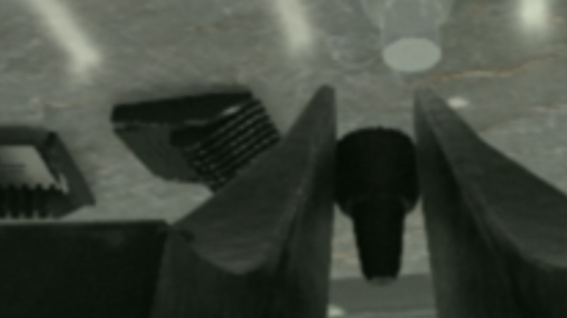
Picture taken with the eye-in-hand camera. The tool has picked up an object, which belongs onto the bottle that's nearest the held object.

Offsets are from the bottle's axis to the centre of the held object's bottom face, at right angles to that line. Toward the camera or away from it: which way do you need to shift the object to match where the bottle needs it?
Toward
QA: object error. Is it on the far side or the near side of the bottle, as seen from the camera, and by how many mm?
Far side, 3 mm
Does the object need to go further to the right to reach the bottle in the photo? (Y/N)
Y
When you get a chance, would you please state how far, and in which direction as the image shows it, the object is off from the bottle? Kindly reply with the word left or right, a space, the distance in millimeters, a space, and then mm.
left 8 mm
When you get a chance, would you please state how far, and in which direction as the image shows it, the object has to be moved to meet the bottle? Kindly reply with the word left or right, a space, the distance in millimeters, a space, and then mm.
right 8 mm
